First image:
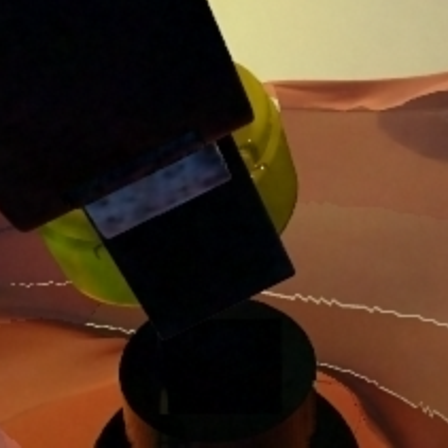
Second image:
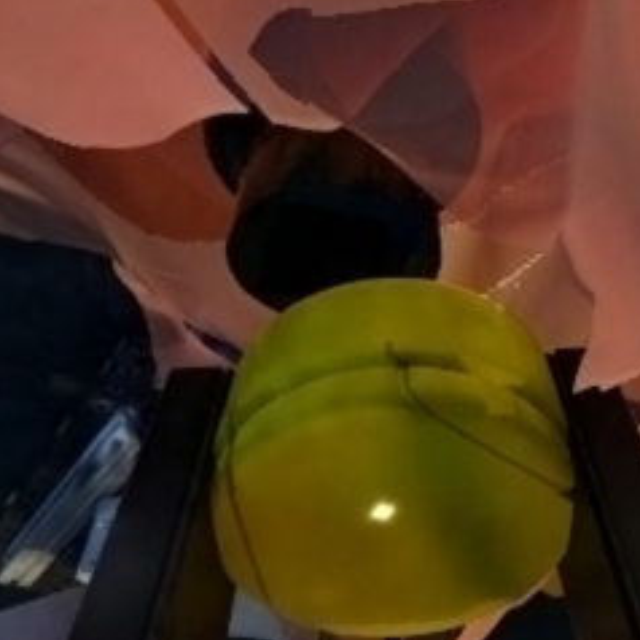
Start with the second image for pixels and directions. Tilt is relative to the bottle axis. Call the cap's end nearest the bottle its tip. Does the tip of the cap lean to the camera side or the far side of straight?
It leans to the far side, by 15°.
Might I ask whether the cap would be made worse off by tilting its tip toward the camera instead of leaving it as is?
No
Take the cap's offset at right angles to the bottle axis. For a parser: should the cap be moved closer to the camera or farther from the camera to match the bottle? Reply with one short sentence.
It should be moved farther from the camera.
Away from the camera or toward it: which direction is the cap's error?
Toward the camera.
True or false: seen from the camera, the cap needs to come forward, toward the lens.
False
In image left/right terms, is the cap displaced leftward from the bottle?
No
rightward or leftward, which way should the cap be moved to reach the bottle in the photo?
leftward
